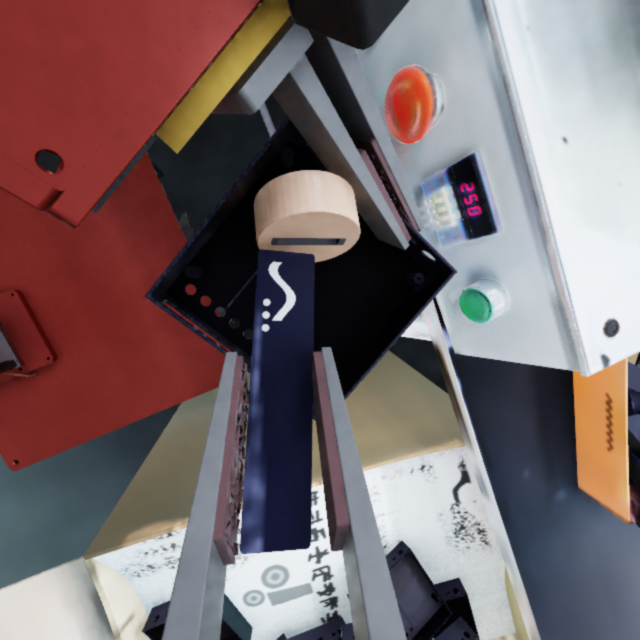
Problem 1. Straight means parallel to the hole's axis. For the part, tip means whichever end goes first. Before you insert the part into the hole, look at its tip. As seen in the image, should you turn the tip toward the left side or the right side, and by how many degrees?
The left side, 7 degrees

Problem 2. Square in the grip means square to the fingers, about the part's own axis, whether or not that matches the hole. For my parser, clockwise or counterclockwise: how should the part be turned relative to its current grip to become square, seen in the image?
counterclockwise

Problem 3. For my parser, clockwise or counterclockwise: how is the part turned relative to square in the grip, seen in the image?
clockwise

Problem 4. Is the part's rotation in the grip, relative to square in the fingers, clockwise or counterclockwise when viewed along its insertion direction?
Clockwise

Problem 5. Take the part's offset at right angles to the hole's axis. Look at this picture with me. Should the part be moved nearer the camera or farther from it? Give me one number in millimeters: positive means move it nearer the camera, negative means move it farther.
-2.5 mm

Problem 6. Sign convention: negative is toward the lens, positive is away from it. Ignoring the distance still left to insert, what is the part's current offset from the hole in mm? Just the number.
-2.5

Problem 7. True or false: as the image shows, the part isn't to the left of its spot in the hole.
False
